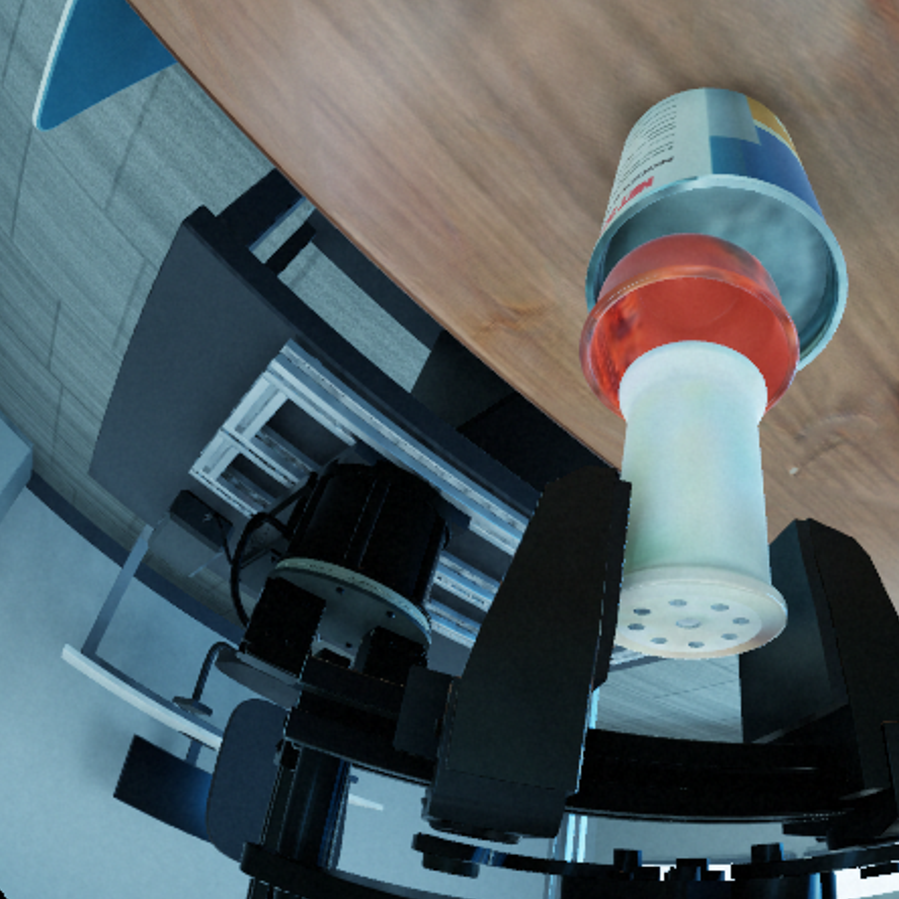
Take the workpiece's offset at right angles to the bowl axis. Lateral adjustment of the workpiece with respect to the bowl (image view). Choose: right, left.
Left

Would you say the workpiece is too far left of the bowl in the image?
No

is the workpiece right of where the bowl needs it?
yes
